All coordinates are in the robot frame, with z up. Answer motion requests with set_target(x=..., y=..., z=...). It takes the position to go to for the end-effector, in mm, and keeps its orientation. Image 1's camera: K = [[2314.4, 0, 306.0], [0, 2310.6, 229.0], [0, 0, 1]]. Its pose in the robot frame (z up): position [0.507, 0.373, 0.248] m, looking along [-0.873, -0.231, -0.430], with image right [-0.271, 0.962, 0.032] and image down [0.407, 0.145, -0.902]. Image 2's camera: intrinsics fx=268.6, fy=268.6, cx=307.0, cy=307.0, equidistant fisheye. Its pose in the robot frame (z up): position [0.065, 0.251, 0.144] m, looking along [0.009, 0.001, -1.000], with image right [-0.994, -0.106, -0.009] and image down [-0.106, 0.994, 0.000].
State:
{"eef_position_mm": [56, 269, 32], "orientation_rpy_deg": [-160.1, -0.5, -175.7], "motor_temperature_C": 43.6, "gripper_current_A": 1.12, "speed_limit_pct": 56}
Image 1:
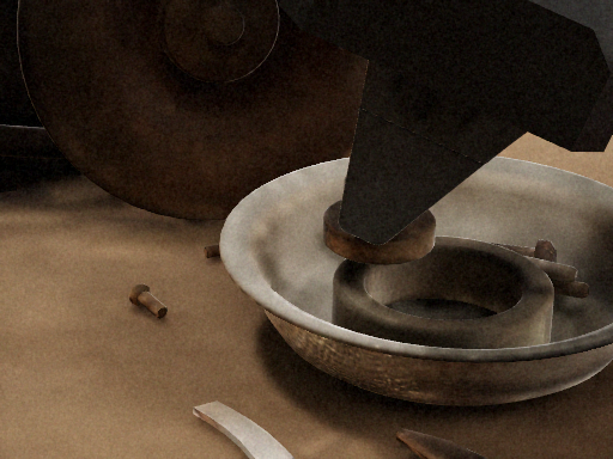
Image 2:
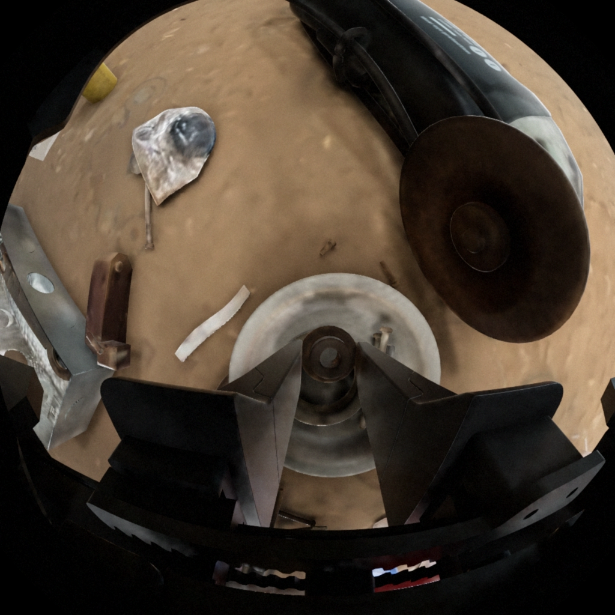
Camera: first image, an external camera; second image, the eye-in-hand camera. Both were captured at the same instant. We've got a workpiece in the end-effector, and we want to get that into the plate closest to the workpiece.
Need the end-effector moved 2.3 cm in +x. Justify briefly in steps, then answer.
Now at [56, 269, 32]
Move by [23, 0, 0]
x: 56 + 23 = 79
y: 269 + 0 = 269
z: 32 + 0 = 32
Final answer: set_target(x=79, y=269, z=32)
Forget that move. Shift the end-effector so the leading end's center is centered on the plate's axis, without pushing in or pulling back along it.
set_target(x=49, y=285, z=32)
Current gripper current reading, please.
1.12 A
